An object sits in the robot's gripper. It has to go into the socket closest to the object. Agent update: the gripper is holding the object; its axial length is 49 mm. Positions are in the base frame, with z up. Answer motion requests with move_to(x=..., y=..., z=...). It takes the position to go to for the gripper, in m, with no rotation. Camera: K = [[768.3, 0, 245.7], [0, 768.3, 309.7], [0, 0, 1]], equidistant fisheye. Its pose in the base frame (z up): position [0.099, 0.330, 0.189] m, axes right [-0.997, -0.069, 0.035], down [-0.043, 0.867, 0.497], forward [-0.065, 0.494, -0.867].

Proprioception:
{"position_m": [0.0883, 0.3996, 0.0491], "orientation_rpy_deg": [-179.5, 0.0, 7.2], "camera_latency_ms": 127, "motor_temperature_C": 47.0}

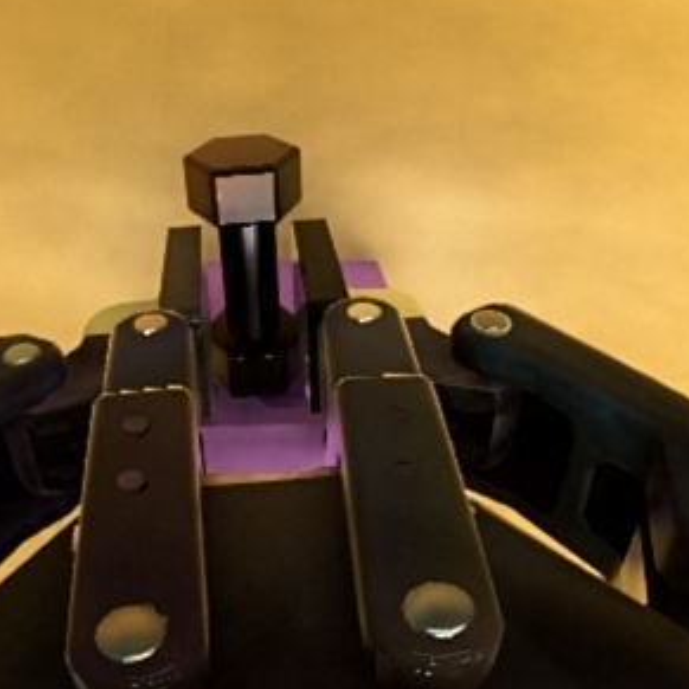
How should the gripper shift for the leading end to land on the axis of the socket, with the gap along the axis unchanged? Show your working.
Now at [0.0883, 0.3996, 0.0491]
Move by [-0.0086, -0.0005, -0.0021]
x: 0.0883 - 0.0086 = 0.0797
y: 0.3996 - 0.0005 = 0.3991
z: 0.0491 - 0.0021 = 0.0470
Final answer: move_to(x=0.0797, y=0.3991, z=0.0470)
